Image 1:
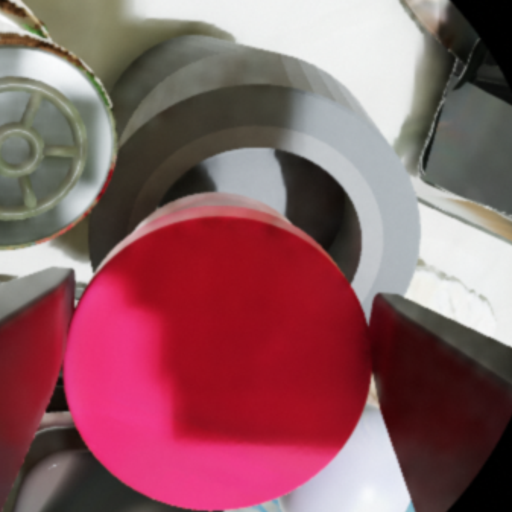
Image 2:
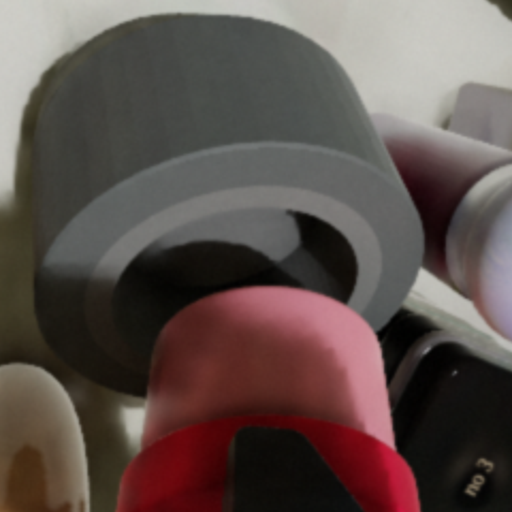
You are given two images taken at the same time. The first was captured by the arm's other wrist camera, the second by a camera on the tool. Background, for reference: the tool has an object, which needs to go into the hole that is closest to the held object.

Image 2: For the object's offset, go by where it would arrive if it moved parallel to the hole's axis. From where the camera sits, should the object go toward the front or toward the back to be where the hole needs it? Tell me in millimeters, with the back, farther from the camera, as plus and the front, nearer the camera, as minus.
-11.4 mm
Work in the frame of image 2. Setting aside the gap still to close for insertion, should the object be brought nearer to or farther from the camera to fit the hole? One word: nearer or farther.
nearer
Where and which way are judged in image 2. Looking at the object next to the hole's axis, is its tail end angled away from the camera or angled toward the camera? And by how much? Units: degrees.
6.3° toward
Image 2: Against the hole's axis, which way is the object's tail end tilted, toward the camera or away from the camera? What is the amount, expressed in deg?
6.3° toward
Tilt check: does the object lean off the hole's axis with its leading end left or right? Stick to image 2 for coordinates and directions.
right
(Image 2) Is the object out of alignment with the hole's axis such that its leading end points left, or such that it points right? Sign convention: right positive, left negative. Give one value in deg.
11.5
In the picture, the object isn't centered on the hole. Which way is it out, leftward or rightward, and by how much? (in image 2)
Rightward, 2.7 mm
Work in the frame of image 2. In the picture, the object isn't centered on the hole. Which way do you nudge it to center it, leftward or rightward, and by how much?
Leftward, 2.7 mm
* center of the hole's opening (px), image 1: x=255, y=249
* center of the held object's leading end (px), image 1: x=216, y=292
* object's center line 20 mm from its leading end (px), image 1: x=217, y=322
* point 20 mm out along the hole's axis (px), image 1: x=259, y=290
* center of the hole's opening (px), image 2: x=237, y=298
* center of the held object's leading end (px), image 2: x=266, y=360
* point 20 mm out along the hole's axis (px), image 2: x=257, y=377
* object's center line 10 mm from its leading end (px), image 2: x=266, y=399
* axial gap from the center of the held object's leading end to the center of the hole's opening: 9.7 mm
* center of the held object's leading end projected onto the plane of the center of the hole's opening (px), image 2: x=257, y=325
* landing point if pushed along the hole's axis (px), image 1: x=216, y=272
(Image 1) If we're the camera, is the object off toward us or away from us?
away from us
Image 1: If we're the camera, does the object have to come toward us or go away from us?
toward us
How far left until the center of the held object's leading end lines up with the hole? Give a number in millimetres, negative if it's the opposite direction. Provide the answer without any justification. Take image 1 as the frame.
-9.9
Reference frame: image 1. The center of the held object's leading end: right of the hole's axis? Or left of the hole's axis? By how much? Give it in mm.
9.9 mm left
